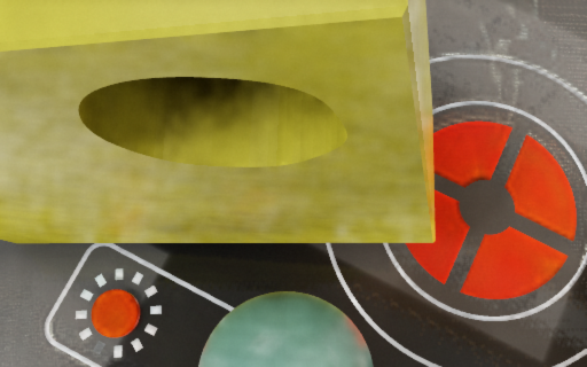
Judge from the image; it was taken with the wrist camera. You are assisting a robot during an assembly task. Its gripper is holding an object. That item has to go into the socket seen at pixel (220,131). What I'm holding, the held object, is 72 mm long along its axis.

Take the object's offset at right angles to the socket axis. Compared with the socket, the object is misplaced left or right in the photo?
Right
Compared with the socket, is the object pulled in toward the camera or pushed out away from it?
Pushed out
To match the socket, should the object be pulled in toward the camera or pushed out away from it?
Pulled in
